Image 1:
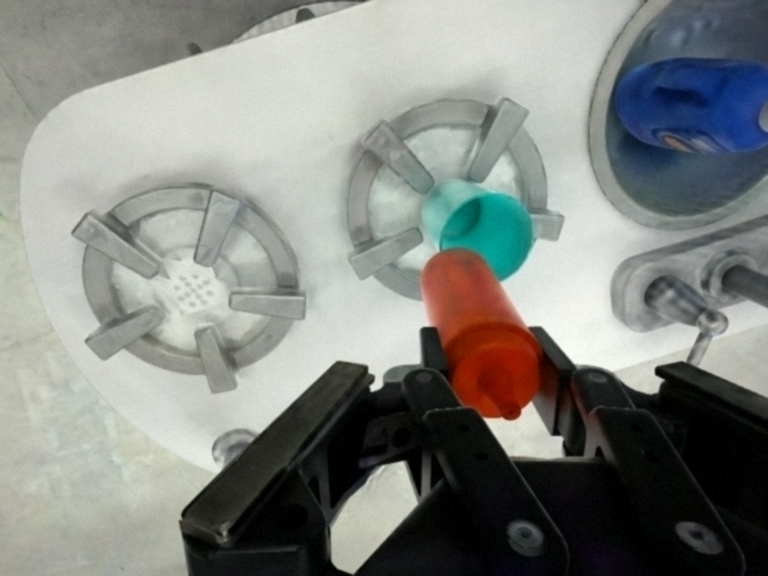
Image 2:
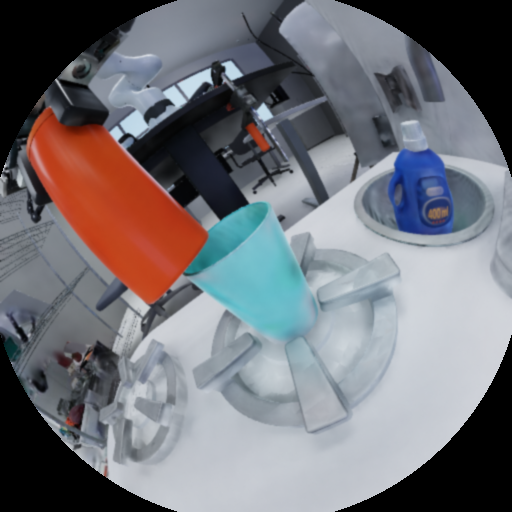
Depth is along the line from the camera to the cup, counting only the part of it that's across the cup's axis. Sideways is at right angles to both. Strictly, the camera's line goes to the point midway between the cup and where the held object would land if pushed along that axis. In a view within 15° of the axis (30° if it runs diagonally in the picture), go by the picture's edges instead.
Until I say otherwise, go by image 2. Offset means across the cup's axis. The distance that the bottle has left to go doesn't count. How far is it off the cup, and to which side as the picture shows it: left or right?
22.9 mm to the left
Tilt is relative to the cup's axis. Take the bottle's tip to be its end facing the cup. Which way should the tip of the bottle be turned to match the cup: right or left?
Left
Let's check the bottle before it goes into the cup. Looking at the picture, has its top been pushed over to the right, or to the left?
Left
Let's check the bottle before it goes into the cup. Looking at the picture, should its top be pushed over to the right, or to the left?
Right
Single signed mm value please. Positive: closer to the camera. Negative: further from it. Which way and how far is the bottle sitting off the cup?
8.5
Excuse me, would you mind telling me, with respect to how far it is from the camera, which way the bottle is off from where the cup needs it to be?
Too near the camera
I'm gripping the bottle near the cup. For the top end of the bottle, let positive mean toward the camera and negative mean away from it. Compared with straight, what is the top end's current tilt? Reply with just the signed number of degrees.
-7.7
